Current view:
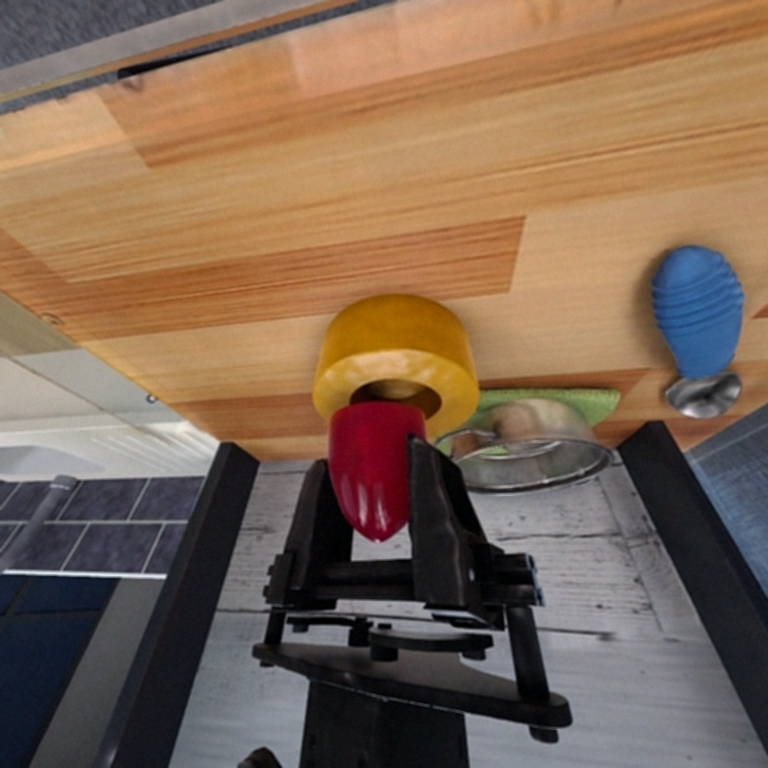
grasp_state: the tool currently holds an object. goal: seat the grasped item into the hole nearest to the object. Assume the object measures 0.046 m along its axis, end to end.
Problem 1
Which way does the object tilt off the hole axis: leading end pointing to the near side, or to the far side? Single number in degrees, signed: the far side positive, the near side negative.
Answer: -7

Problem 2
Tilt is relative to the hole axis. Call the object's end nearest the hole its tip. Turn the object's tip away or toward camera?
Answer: away

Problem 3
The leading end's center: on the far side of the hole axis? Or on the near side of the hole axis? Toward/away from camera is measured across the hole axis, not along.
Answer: near side

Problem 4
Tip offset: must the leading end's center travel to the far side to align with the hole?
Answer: yes

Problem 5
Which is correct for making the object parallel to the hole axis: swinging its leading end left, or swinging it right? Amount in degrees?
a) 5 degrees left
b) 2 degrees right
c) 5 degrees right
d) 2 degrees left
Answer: c

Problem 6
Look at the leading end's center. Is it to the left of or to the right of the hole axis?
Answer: left

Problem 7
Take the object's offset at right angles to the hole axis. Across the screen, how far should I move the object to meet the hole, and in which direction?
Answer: 8 mm to the right
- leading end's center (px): (376, 421)
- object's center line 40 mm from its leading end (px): (381, 523)
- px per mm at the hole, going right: 2.1
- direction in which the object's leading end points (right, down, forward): [-0.06, -0.87, 0.49]
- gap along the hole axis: 10 mm
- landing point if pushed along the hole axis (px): (377, 402)
